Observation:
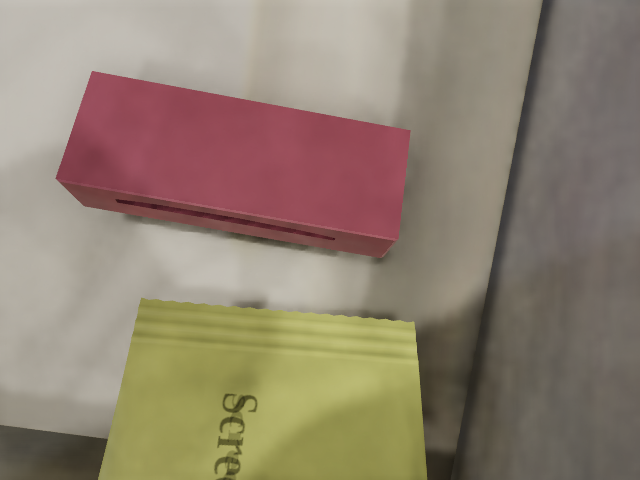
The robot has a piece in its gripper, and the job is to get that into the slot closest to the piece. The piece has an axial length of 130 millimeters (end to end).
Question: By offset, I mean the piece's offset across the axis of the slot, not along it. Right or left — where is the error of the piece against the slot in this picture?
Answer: Right
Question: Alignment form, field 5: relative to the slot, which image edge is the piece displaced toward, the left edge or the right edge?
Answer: Right edge
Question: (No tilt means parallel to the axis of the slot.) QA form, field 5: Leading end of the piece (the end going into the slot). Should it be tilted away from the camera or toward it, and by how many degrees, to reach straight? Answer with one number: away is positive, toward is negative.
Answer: -12°
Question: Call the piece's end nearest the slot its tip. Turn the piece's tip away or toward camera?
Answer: toward
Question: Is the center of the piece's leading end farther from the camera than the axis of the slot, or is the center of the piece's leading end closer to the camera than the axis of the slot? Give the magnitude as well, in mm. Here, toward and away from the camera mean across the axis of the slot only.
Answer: closer, 29.8 mm
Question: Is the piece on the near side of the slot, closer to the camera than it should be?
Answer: Yes
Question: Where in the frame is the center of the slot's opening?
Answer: [226, 218]
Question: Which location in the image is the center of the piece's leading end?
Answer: [280, 308]
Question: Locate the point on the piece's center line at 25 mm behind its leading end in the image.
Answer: [268, 435]
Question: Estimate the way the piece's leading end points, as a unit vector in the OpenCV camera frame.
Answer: [0.05, -0.88, 0.48]
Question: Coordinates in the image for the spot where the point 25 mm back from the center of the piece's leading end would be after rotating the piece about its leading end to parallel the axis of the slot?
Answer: [257, 434]
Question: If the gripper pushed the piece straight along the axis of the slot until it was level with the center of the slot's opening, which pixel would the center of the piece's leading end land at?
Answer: [300, 193]
